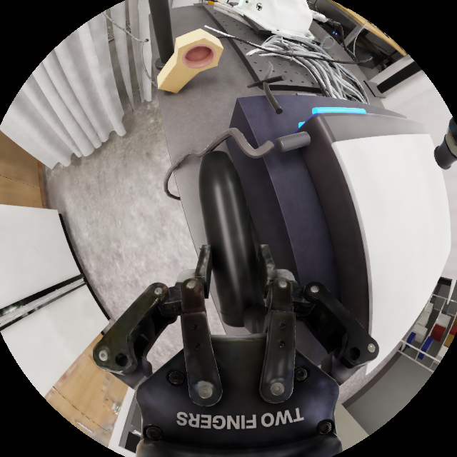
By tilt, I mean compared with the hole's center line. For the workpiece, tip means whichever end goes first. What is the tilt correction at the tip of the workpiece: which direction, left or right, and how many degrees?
Left, 3°
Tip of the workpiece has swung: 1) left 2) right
2
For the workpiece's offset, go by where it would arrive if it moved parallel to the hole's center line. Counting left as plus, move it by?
-12.9 mm
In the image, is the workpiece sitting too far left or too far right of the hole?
Left
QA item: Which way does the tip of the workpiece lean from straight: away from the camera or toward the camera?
The tip leans 7° away from the camera.
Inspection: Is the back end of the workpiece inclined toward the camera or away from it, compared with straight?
The back end is inclined 7° toward the camera.
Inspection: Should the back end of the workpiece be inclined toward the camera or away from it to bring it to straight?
The back end should be inclined 7° away from the camera.
